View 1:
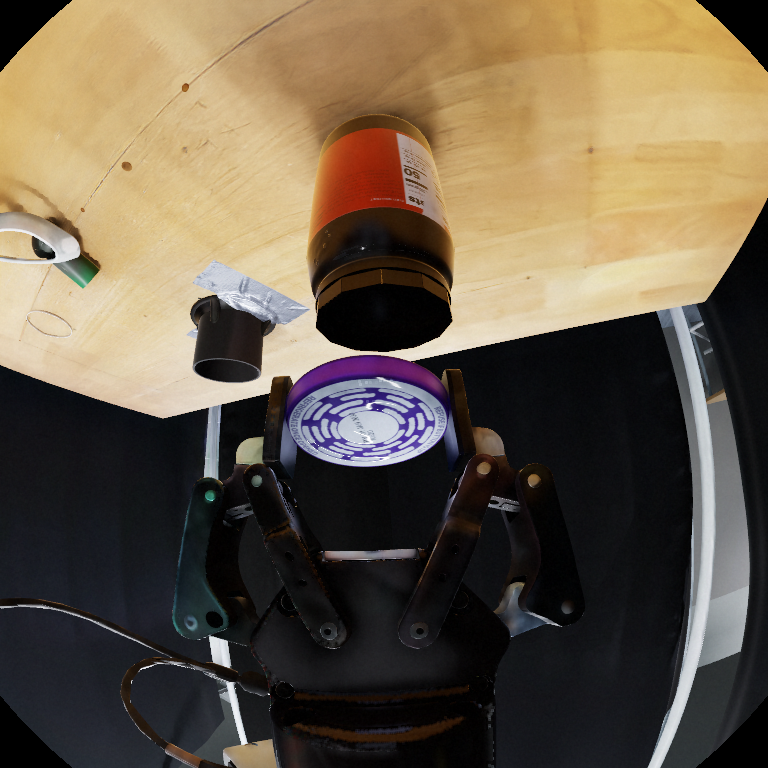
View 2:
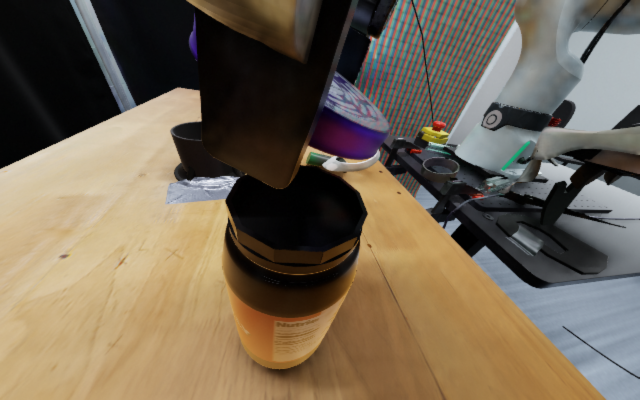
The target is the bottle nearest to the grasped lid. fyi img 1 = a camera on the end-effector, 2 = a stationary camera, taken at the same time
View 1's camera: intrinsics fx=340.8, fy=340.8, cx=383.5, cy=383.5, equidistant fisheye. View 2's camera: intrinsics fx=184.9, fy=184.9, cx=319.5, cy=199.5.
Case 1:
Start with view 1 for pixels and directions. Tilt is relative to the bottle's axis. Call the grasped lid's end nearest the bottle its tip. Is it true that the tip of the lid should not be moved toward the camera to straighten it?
No
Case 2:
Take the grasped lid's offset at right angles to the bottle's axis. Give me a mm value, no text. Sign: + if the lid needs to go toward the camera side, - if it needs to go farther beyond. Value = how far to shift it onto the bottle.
6.2
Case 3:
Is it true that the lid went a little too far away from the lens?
Yes
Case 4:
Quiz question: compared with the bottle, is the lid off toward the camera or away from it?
Away from it
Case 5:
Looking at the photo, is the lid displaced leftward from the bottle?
Yes
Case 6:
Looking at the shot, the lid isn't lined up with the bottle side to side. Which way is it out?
Left
